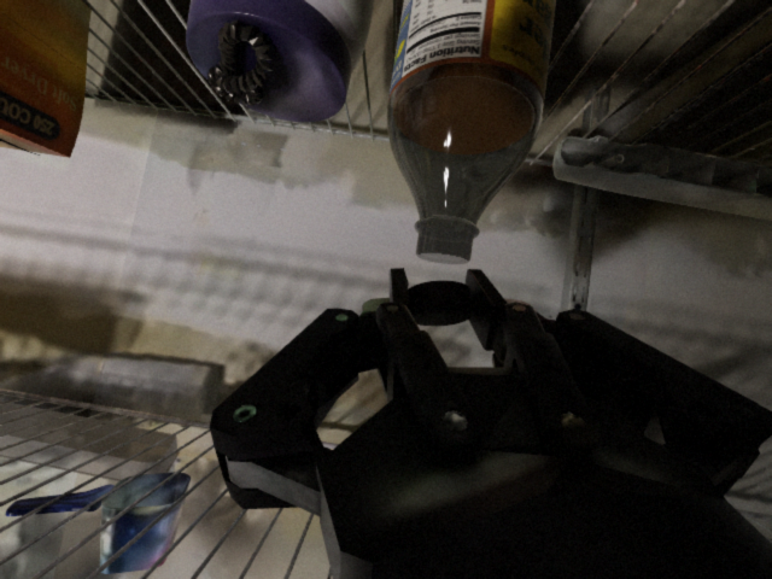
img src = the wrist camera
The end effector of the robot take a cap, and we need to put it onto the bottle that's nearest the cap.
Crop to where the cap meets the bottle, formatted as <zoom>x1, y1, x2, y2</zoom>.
<zoom>380, 210, 510, 340</zoom>
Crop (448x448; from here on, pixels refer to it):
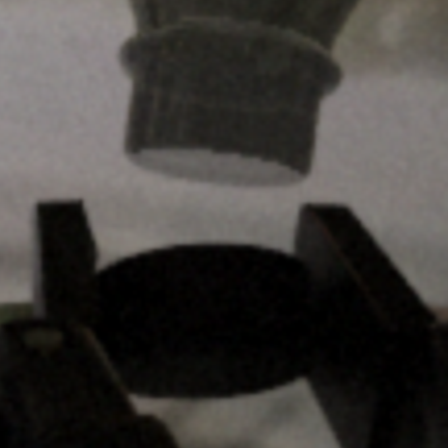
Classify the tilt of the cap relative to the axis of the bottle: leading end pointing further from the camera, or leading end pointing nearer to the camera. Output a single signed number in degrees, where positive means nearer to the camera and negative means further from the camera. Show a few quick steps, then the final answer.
If it were straight, the cap would be seen about 85° from end-on
It's seen about 70° from end-on
Its rear end leans 85 - 70 = 15° nearer to the camera, so its leading end points further from the camera
Answer: -15
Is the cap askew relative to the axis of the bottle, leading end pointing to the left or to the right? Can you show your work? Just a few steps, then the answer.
Leading end at [198, 283]
10 mm back along its center line: [202, 353]
If it were straight, that would be at [187, 356]
The difference has a component of 15.1 px to the right
At about 7.51 px/mm, that's 15.1 / 7.51 = 2.0 mm
Its rear end leans asin(2.0 / 10) = 12° that way, so its leading end points to the left
Answer: Left
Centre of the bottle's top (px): [213, 170]
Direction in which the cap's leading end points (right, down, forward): [-0.01, -0.93, 0.36]
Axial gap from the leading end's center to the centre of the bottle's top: 14.4 mm
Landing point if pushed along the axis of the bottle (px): [213, 180]
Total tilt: 19°
